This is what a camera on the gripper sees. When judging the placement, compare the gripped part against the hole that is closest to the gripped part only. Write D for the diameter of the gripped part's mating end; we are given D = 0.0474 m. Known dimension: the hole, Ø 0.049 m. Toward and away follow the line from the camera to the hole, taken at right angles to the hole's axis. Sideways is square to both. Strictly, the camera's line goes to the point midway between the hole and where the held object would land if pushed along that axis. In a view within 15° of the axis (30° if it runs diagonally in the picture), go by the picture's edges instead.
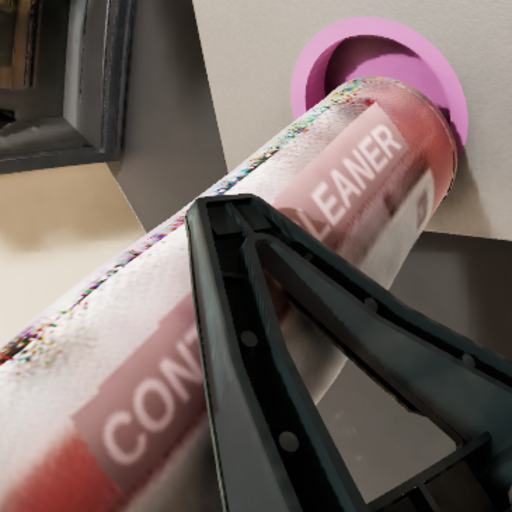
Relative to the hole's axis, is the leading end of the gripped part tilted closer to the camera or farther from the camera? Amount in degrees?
0°
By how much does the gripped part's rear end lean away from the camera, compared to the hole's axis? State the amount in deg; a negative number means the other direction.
0
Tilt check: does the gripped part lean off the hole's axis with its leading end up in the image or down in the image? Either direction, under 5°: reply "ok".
ok
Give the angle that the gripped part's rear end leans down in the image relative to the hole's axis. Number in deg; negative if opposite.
0
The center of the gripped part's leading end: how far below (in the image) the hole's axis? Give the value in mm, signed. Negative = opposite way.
10.1
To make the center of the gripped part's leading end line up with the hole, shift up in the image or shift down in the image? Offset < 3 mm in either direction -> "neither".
Up
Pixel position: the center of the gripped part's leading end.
(384, 149)
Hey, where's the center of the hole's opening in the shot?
(374, 112)
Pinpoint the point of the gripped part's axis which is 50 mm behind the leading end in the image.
(308, 230)
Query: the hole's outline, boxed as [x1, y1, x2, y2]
[305, 34, 449, 185]
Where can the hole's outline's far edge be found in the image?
(329, 158)
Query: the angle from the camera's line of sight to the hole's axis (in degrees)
31°
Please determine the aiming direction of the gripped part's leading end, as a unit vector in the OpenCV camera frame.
[0.44, -0.47, 0.76]
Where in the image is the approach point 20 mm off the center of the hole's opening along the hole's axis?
(347, 137)
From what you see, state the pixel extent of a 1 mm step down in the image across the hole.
3.3
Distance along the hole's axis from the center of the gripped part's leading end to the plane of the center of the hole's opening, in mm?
3.4 mm
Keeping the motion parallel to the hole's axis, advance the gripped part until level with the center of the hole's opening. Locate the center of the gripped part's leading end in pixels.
(389, 144)
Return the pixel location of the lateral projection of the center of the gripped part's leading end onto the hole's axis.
(370, 116)
